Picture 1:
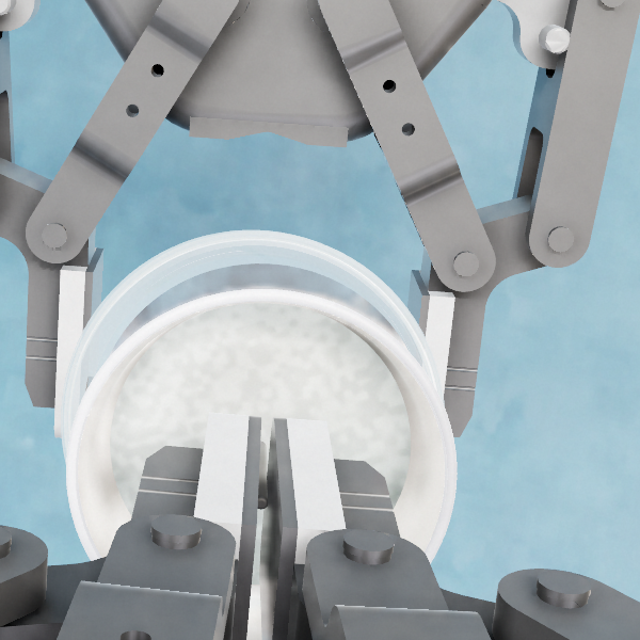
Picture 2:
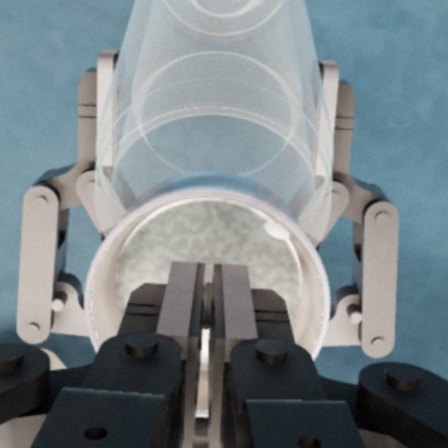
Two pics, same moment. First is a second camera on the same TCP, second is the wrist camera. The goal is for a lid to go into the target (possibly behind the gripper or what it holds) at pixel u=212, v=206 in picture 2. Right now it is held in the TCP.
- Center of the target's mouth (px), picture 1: (254, 422)
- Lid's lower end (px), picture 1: (259, 424)
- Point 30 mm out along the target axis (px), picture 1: (259, 422)
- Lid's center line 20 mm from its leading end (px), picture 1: (260, 474)
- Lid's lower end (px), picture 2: (209, 270)
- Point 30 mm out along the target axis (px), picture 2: (209, 284)
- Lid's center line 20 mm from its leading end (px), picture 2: (207, 305)
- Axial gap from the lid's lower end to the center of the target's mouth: 25.2 mm
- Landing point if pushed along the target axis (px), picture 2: (212, 206)
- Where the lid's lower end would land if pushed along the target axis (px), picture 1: (255, 423)
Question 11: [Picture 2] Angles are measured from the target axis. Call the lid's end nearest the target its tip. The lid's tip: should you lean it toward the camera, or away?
toward
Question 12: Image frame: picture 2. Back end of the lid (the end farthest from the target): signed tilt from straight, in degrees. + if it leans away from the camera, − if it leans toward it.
-19°
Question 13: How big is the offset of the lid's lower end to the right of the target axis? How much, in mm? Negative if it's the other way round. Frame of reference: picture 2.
-0.2
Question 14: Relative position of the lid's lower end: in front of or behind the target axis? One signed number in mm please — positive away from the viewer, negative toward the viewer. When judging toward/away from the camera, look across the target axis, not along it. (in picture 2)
-0.2
